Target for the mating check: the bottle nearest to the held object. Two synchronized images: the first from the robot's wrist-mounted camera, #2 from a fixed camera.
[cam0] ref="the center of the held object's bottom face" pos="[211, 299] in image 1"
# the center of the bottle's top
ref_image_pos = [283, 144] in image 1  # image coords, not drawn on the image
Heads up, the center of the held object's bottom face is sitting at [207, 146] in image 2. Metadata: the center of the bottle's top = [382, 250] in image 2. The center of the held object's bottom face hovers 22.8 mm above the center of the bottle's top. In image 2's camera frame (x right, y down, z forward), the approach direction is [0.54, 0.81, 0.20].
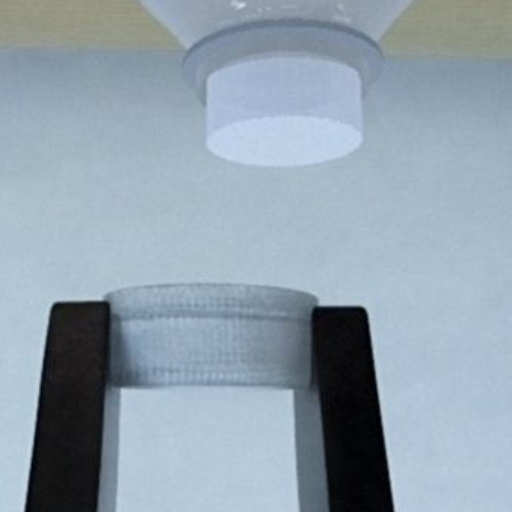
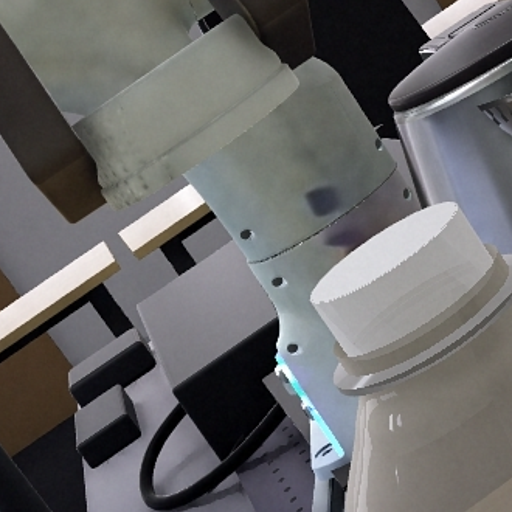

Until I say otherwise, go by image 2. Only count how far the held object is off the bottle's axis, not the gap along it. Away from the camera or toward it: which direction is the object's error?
Away from the camera.
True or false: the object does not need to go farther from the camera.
True
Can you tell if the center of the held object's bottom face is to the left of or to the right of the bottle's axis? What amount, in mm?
11.0 mm left
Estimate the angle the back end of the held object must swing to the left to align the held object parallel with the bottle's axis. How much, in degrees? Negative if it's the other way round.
-1
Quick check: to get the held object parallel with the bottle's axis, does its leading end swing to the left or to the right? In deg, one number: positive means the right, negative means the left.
-1
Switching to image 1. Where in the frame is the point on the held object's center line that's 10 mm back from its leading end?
[210, 376]
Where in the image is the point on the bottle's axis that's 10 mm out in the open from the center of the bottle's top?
[285, 212]
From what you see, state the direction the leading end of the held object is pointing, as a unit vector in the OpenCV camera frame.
[0.00, -0.98, 0.21]
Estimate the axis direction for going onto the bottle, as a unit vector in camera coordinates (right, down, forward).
[-0.01, -0.98, 0.22]
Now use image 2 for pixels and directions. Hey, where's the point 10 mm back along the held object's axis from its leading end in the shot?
[160, 80]
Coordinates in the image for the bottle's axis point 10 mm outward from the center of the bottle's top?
[339, 185]
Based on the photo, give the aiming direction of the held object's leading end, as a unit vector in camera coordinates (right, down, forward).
[0.55, 0.80, 0.22]
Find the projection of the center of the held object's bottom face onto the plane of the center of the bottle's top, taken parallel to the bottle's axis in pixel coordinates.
[308, 294]
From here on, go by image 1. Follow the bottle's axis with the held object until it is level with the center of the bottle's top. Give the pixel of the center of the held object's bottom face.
[210, 133]
